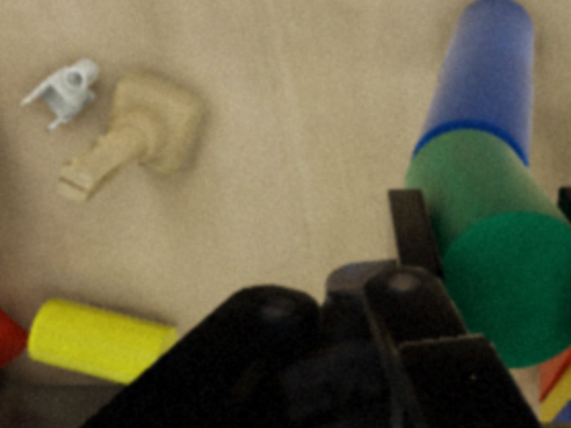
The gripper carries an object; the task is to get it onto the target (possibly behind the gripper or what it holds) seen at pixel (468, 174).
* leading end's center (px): (464,187)
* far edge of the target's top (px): (458,226)
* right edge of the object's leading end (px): (523,196)
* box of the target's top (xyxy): [410, 120, 528, 226]
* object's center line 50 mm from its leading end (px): (505,271)
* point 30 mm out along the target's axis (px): (456,237)
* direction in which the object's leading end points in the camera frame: [-0.06, -0.25, 0.97]
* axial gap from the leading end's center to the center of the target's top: 6.5 mm
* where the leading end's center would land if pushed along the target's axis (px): (466,175)
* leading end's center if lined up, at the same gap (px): (466,186)
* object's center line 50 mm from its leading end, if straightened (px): (440,310)
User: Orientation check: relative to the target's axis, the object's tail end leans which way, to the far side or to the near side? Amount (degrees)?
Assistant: near side, 12°
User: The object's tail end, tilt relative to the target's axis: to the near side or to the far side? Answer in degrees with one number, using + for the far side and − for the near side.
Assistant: -12
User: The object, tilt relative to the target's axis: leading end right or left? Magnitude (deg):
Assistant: left, 12°
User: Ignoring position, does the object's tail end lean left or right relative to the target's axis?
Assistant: right
